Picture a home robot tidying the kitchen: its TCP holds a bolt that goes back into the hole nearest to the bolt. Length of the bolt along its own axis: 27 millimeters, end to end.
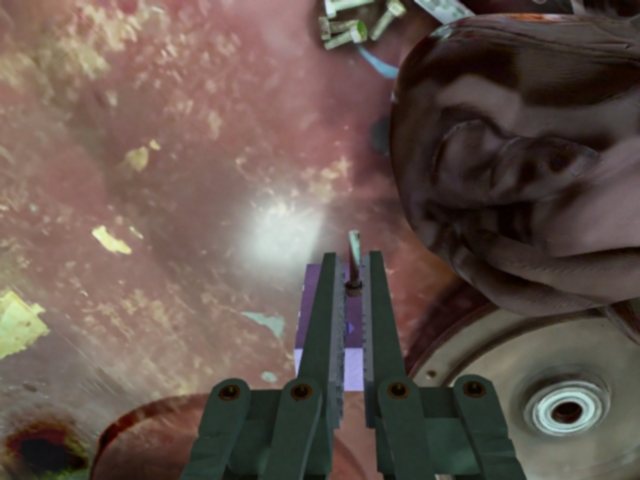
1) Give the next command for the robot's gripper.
Swing the bolt's tail end 3.7° towards the camera, pivoting on its leading end. Move the bolt 5.6 mm left and 2.4 mm away from the camera. Then push it straight in.
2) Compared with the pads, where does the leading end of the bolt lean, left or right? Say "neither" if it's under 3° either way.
neither
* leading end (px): [354, 292]
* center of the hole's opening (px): [342, 328]
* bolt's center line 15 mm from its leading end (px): [353, 259]
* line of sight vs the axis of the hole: 53.3°
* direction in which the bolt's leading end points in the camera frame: [0.06, 0.91, 0.40]
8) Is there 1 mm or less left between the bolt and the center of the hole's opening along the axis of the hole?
no
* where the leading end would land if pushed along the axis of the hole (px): [355, 331]
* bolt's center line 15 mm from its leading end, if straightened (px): [353, 260]
